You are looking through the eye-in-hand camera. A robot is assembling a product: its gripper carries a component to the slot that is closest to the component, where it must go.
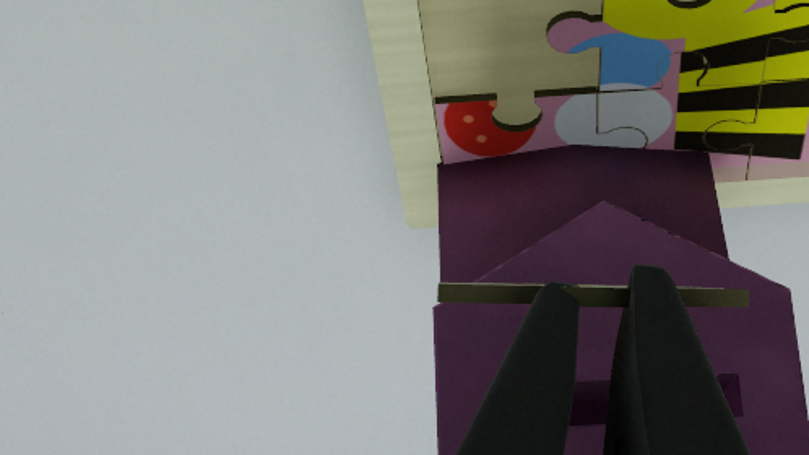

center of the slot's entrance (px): (621, 401)
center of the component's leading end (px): (558, 291)
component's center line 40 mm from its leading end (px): (590, 295)
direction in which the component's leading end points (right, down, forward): [-0.04, 0.10, 0.99]
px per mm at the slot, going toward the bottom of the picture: 7.1
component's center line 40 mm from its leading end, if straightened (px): (577, 179)
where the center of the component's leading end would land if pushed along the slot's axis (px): (549, 342)
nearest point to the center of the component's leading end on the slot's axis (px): (642, 358)
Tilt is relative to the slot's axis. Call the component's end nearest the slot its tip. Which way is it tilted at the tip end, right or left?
left
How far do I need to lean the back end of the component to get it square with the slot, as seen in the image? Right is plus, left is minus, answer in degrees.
-2°
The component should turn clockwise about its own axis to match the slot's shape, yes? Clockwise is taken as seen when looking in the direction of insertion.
no
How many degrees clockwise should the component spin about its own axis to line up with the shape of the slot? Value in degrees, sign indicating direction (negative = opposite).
-4
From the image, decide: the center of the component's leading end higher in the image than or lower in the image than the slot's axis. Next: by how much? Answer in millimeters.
higher, 8.4 mm
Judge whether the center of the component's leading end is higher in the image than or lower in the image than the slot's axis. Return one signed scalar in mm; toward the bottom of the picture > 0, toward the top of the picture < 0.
-8.4
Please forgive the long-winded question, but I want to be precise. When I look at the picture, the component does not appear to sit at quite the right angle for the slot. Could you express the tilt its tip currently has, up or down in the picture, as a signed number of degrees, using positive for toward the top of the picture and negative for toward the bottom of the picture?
+16°
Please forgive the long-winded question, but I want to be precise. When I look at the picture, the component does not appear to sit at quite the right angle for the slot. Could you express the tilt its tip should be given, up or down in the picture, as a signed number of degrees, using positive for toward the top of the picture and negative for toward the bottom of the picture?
-16°
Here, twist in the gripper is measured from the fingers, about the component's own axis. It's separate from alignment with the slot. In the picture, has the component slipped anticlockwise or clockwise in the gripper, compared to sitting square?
anticlockwise
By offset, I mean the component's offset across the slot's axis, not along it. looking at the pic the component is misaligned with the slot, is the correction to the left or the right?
to the right
